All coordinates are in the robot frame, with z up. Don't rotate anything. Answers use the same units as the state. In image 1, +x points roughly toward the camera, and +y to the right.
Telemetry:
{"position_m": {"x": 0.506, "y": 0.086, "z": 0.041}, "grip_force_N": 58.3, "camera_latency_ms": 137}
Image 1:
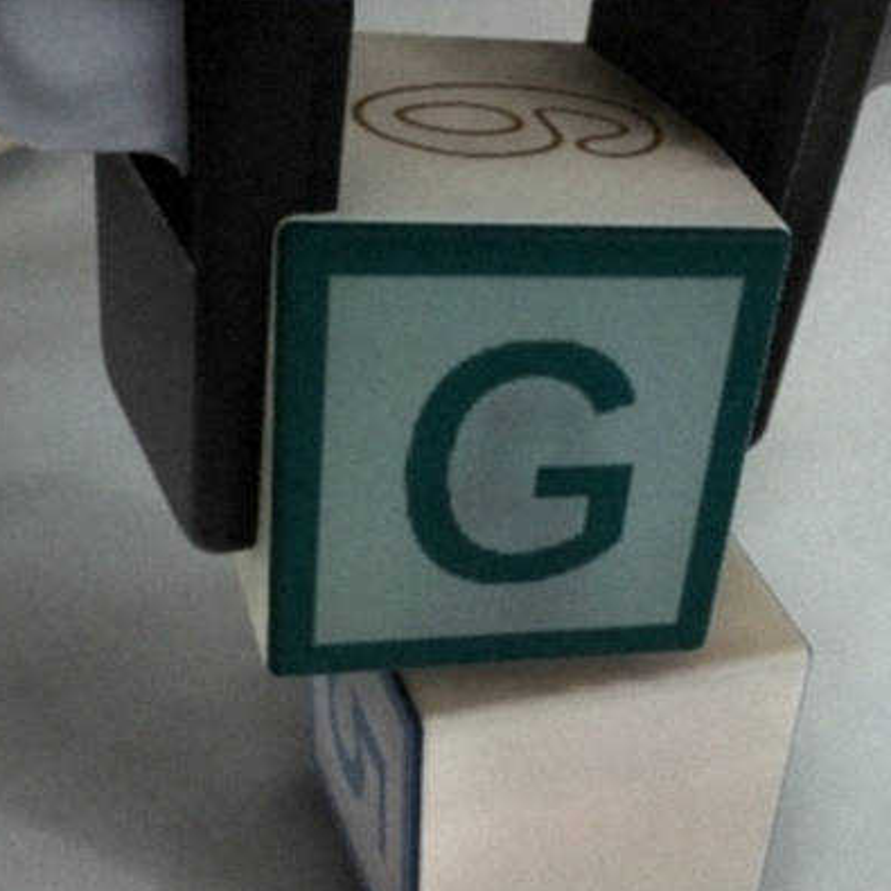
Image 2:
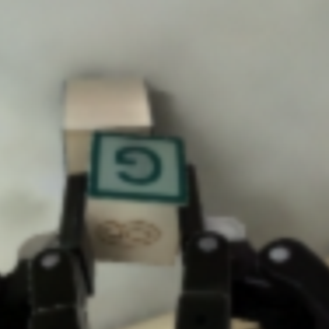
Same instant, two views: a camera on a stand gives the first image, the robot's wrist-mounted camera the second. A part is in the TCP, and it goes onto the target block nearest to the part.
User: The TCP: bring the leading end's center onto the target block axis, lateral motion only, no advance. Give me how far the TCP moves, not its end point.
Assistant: {"x": -0.004, "y": 0.007, "z": 0.000}
